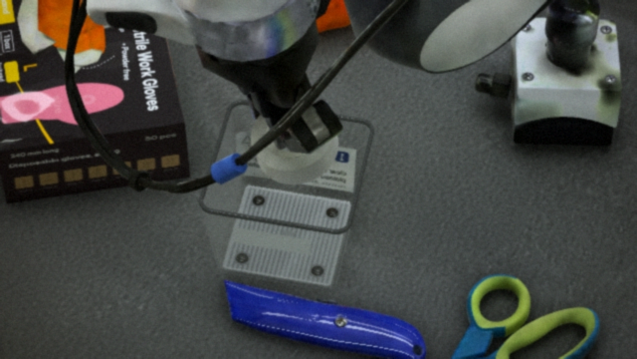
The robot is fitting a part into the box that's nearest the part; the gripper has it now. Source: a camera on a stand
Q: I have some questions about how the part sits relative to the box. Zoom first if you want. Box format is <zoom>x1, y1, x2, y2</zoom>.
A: <zoom>160, 50, 460, 350</zoom>
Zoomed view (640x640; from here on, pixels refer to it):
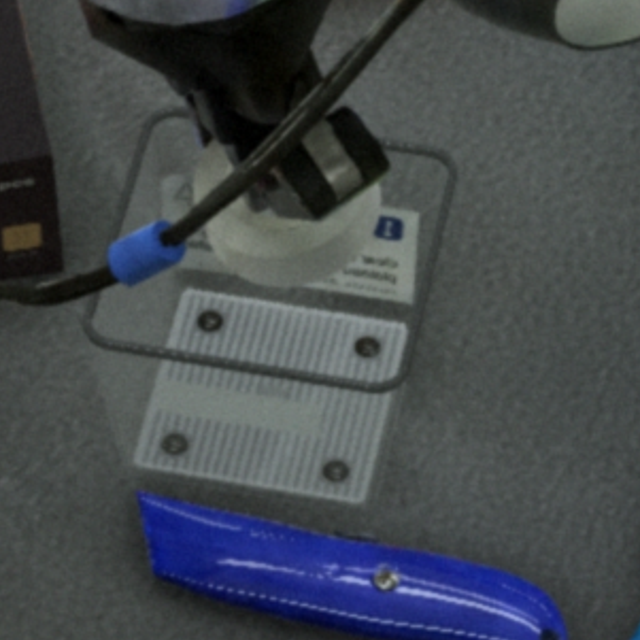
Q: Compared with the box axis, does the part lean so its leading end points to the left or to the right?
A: Right
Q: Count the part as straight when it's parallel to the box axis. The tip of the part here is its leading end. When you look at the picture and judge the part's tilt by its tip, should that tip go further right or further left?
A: The tip should go further left.
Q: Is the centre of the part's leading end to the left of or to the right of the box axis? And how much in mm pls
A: Right, 6.1 mm
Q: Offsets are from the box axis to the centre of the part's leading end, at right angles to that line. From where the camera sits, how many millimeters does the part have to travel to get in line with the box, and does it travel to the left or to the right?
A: 6.1 mm, to the left
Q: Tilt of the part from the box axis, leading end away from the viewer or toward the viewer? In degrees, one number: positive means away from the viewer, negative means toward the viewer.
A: 11
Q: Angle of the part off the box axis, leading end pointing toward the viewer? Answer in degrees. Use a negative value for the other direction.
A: -11
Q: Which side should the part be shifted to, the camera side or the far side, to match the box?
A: The camera side, 5.8 mm.
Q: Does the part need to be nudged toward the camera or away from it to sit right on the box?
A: Toward it
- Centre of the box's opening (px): x=273, y=242
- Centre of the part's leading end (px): x=293, y=210
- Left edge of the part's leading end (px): x=205, y=218
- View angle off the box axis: 41 degrees
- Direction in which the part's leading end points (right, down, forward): [0.18, 0.48, 0.86]
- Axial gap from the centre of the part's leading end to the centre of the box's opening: 8.4 mm
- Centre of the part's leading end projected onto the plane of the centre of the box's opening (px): x=293, y=228
